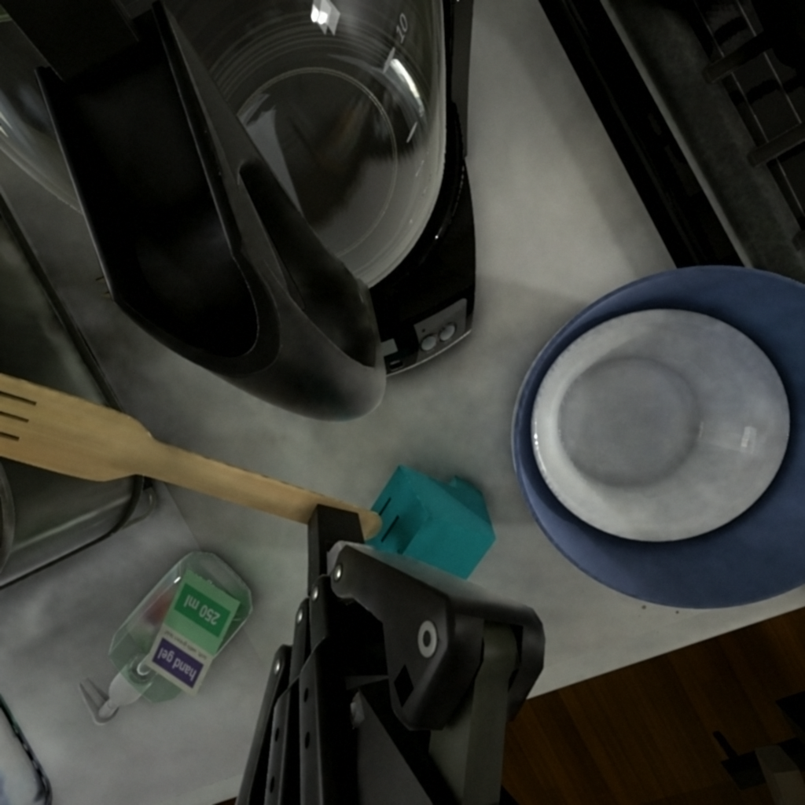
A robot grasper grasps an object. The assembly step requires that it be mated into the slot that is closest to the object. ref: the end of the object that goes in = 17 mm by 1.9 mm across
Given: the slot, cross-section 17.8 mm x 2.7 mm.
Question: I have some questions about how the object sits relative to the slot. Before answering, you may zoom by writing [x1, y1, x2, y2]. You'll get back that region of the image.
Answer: [250, 440, 420, 610]
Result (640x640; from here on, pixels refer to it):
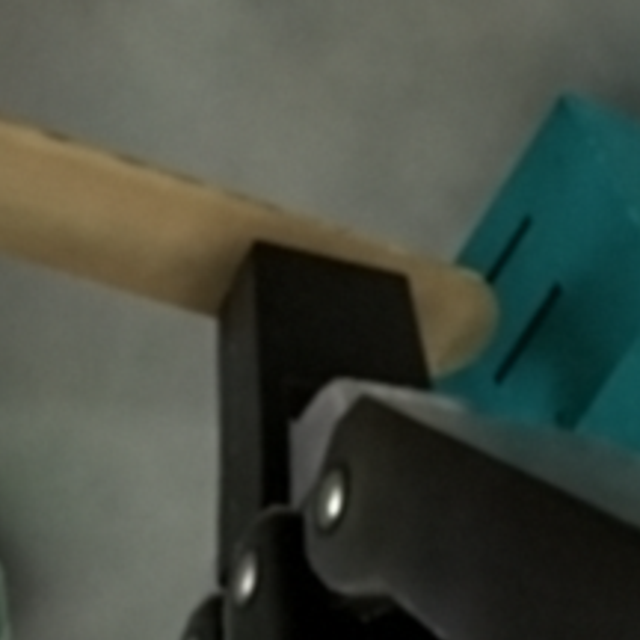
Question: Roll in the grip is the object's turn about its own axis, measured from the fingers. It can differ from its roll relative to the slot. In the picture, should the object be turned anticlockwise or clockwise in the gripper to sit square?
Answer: clockwise
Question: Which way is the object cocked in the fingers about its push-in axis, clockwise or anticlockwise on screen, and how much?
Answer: anticlockwise, 9°
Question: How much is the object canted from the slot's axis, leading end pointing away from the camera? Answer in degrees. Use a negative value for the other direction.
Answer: 1
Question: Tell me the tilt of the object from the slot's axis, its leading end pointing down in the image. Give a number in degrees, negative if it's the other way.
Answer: 1
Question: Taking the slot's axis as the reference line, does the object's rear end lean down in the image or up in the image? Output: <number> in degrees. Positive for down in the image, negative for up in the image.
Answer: -1
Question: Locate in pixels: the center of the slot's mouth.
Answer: [527, 334]
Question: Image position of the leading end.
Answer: [487, 339]
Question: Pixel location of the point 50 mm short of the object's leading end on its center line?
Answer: [153, 235]
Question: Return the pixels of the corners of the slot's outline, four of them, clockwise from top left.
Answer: [557, 279], [562, 291], [498, 389], [493, 375]
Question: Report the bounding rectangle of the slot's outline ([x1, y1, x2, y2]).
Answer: [493, 279, 562, 389]
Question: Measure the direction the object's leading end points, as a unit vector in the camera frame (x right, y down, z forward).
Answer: [0.78, 0.43, 0.45]
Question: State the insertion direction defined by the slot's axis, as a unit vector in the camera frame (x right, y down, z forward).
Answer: [0.80, 0.42, 0.44]
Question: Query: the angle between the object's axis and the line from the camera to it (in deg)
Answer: 58°
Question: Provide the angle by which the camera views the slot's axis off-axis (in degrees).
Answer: 58°
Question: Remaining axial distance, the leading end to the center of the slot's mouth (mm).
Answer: 6.0 mm
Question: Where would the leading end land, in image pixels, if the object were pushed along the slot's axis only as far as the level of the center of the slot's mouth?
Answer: [522, 349]
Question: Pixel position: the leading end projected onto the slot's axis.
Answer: [493, 323]
